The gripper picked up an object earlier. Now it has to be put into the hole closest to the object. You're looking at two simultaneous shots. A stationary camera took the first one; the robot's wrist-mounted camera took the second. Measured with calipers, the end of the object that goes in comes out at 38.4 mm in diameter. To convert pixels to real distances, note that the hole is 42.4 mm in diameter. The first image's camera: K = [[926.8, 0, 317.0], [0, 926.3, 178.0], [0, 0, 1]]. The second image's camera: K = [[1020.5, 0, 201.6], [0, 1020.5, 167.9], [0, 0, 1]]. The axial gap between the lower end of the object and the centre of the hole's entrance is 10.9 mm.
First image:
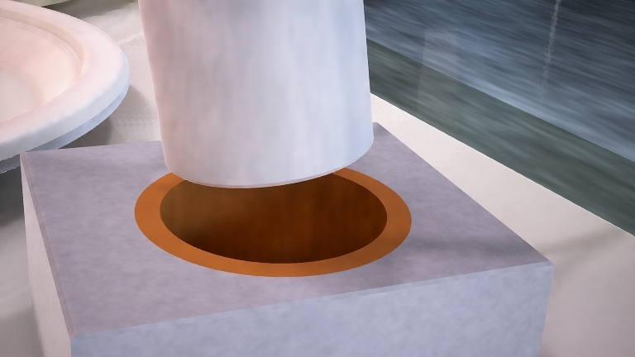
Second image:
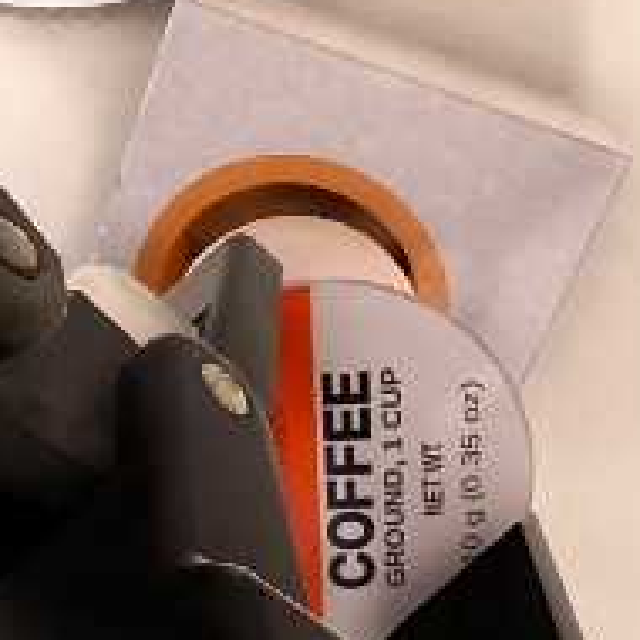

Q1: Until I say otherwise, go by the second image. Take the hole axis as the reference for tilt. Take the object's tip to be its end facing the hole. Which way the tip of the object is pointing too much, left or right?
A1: It points too much to the left.

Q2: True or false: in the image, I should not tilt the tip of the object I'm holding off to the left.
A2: True

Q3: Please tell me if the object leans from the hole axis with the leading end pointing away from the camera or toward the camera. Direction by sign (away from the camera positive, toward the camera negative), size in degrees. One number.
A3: 5.9

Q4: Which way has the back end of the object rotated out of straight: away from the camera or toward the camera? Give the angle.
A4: Toward the camera, 5.9°

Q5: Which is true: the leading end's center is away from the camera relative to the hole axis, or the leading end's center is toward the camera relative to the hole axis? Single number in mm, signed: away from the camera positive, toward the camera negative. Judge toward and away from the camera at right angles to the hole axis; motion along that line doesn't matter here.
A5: -0.4
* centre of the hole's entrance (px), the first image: (274, 208)
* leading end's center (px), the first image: (270, 152)
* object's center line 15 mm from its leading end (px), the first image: (260, 72)
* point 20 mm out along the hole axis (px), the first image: (278, 107)
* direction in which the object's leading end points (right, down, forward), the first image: [0.10, 0.93, 0.35]
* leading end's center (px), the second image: (292, 336)
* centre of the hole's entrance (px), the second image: (286, 308)
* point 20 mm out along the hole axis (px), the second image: (276, 363)
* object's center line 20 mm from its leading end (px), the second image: (303, 388)
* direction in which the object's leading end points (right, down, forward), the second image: [0.02, -0.19, 0.98]
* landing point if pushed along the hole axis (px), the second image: (297, 307)
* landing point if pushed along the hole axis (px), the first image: (268, 205)

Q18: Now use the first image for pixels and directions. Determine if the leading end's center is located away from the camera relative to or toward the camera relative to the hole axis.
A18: away

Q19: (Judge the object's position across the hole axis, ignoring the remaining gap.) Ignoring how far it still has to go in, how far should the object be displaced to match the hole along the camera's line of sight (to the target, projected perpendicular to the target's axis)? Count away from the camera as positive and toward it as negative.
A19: -1.2 mm

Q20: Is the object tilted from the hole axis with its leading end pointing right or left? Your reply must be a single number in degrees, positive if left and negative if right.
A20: -8.7
